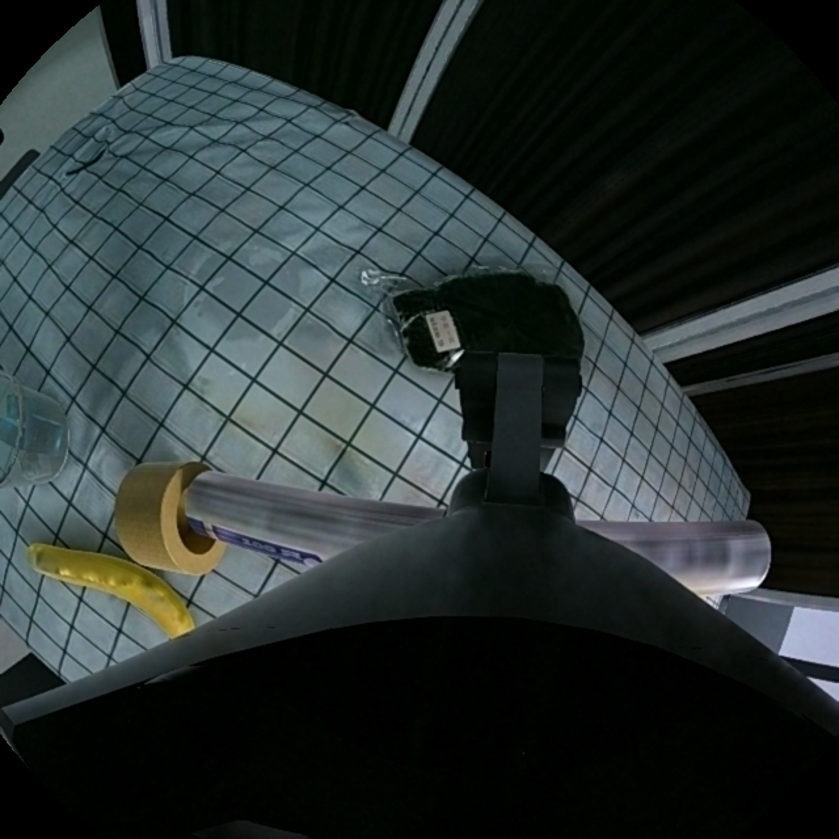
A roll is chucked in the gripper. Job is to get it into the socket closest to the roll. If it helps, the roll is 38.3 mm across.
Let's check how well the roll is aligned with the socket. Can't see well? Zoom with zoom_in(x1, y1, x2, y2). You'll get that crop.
zoom_in(80, 360, 400, 680)
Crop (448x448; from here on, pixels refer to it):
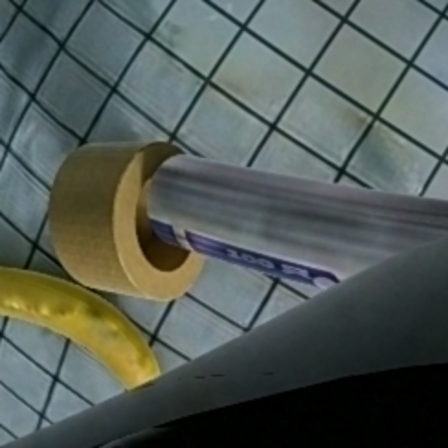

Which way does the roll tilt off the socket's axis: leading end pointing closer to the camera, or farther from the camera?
farther

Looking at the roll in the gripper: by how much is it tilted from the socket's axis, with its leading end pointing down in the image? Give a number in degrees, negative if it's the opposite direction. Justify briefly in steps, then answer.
Leading end at [175, 198]
50 mm back along its center line: [268, 222]
If it were straight, that would be at [276, 200]
The difference has a component of 22.1 px down in the image
At about 2.63 px/mm, that's 22.1 / 2.63 = 8.4 mm
Its rear end leans asin(8.4 / 50) = 10° that way, so its leading end points up in the image
Final answer: -10

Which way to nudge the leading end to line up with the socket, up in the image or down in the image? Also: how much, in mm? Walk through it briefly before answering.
Leading end at [175, 198], socket at [167, 221]
Gap along the axis ≈ 3.9 mm
Pushed straight in, it lands at [168, 197]
Its miss has a component of 23.8 px up in the image
Scale that way ≈ 2.35 px/mm
Offset = 23.8 / 2.35 = 10.1 mm
Final answer: down, 10.1 mm
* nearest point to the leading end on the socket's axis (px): [174, 222]
